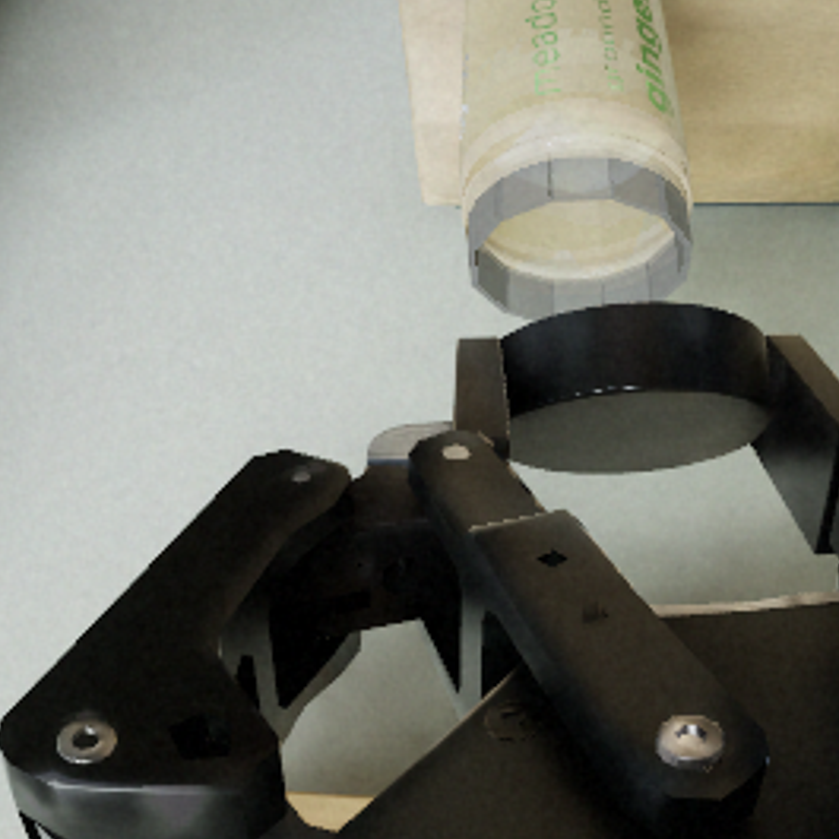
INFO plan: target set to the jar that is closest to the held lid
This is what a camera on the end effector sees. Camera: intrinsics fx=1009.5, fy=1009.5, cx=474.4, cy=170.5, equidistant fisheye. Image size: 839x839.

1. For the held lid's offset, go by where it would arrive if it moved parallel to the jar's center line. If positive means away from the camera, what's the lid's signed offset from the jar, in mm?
-2.3 mm
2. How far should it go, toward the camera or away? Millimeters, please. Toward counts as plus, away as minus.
-2.3 mm
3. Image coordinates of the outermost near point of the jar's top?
(573, 194)
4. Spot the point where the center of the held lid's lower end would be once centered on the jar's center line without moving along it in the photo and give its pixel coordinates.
(585, 369)
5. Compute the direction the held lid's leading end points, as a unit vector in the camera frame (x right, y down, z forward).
[0.00, -0.85, 0.53]
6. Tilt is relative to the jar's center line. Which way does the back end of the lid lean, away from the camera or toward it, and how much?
Away from the camera, 9 degrees.
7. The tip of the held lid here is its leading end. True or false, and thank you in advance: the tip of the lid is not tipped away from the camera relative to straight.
True
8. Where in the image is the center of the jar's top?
(580, 266)
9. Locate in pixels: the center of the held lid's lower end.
(625, 360)
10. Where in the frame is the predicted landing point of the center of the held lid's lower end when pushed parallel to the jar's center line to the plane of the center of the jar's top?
(617, 256)
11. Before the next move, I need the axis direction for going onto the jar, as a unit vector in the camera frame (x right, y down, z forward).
[0.02, -0.76, 0.65]
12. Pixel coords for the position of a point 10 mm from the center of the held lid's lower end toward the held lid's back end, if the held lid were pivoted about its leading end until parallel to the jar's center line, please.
(629, 411)
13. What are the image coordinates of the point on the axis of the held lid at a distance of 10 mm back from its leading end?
(629, 414)
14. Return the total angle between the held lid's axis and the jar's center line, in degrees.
9
